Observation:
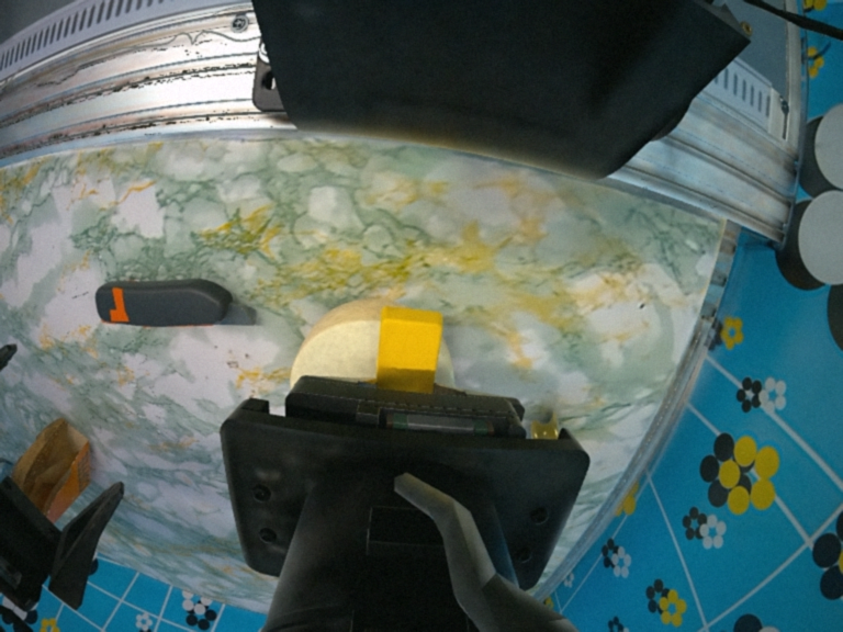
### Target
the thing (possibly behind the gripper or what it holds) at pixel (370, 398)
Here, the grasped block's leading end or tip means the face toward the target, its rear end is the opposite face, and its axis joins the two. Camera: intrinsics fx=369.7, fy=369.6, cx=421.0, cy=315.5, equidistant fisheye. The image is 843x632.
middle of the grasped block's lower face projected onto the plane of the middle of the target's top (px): (403, 374)
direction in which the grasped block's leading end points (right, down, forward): [-0.03, -0.35, 0.94]
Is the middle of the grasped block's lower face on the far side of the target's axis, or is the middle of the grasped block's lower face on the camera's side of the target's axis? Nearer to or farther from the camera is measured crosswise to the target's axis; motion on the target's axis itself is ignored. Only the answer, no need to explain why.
camera's side
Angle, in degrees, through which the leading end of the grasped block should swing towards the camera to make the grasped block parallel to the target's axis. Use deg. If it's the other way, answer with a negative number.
3
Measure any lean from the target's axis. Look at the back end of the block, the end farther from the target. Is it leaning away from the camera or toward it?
Toward it
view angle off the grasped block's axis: 32°
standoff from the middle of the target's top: 14.6 mm
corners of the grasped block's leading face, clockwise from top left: (381, 305), (443, 311), (420, 455), (370, 450)
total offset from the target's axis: 26.1 mm
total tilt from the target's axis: 3°
